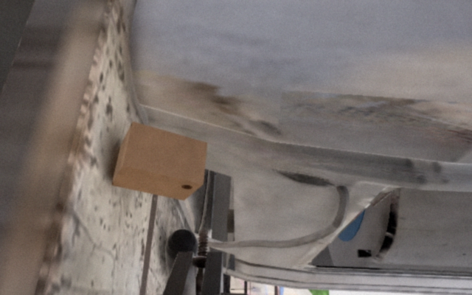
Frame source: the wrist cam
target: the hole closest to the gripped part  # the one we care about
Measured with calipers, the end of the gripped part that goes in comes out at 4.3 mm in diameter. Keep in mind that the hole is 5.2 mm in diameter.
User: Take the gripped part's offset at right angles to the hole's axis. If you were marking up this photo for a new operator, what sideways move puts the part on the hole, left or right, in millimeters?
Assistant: Left, 9.9 mm

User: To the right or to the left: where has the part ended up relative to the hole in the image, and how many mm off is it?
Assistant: To the right, 9.9 mm

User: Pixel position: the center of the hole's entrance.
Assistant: x=186, y=187

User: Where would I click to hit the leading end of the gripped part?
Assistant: x=204, y=228

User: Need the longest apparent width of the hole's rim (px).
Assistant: 11

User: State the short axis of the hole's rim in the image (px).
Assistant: 4

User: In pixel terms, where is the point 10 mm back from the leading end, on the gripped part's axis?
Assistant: x=202, y=250

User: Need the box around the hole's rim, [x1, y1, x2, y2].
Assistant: [181, 184, 192, 189]

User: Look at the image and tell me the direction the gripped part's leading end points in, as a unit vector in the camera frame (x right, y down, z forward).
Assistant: [0.02, -0.80, 0.60]

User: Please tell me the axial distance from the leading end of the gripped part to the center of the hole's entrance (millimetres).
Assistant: 18.8

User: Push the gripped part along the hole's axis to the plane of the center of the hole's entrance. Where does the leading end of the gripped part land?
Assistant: x=207, y=190

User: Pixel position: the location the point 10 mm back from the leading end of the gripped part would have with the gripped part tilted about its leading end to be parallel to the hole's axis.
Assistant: x=202, y=251
